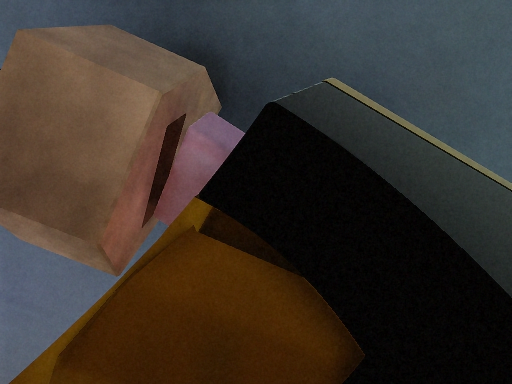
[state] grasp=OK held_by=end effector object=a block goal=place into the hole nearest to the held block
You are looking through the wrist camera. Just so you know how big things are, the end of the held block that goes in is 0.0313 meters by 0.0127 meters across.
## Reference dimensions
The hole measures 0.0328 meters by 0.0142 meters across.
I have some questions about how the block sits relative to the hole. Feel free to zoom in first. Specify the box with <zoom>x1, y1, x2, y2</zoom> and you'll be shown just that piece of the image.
<zoom>60, 10, 290, 240</zoom>
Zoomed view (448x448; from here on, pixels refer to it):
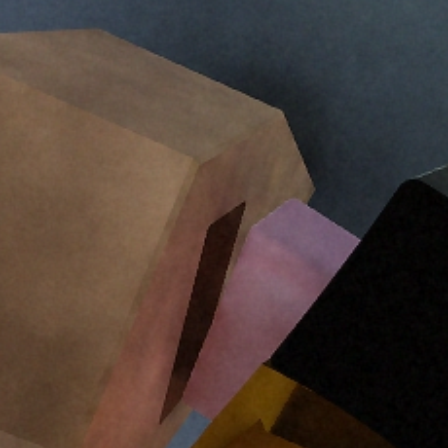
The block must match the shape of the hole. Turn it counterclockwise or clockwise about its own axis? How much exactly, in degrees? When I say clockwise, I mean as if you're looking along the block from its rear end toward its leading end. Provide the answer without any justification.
clockwise, 7°
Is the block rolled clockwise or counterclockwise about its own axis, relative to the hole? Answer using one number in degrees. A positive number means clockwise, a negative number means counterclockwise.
-7
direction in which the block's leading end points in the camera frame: [-0.84, -0.54, -0.04]
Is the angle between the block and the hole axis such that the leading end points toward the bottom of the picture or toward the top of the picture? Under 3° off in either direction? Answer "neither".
up
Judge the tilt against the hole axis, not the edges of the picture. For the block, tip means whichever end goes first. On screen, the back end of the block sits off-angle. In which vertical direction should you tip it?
Up
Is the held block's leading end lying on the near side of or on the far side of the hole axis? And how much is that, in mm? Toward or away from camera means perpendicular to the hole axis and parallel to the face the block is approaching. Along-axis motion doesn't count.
near side, 5.7 mm
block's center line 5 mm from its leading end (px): x=263, y=325
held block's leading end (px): x=229, y=303
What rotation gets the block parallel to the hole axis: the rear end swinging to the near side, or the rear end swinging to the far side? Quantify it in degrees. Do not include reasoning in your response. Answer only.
far side, 2°
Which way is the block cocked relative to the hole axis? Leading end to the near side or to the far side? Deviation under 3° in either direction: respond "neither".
neither
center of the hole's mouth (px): x=200, y=317
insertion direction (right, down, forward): [-0.92, -0.39, -0.08]
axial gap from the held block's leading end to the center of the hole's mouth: 3.9 mm
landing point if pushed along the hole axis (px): x=200, y=291
